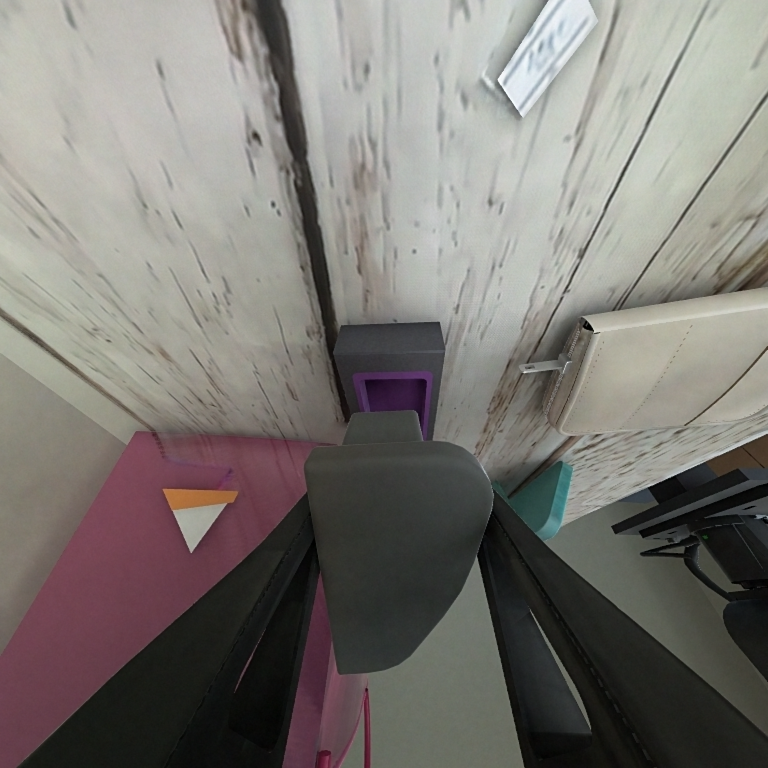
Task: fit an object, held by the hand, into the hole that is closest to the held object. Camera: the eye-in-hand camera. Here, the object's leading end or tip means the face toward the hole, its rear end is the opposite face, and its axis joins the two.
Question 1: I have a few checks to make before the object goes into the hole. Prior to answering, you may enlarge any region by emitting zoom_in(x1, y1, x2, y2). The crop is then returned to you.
zoom_in(220, 260, 580, 620)
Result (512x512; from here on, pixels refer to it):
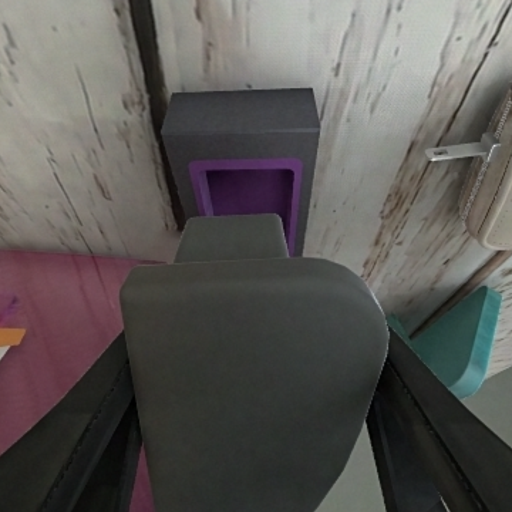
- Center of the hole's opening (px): [248, 224]
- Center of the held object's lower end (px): [238, 290]
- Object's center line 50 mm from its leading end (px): [235, 412]
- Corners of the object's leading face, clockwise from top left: [187, 215], [279, 211], [282, 354], [205, 356]
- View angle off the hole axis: 54.5°
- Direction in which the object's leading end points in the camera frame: [0.03, -0.35, 0.94]
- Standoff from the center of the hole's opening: 32.7 mm
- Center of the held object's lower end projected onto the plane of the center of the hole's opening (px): [241, 224]
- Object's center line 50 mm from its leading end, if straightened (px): [233, 447]
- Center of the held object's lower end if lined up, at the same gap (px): [247, 291]

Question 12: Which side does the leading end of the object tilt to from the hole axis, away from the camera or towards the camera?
Away

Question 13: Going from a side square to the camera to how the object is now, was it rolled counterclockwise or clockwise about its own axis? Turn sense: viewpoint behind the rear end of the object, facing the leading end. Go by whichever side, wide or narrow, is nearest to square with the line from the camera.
Counterclockwise

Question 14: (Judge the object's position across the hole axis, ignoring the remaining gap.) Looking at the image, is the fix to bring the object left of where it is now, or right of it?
The fix is to bring it right.

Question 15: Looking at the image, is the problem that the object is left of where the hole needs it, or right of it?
It's left of it.
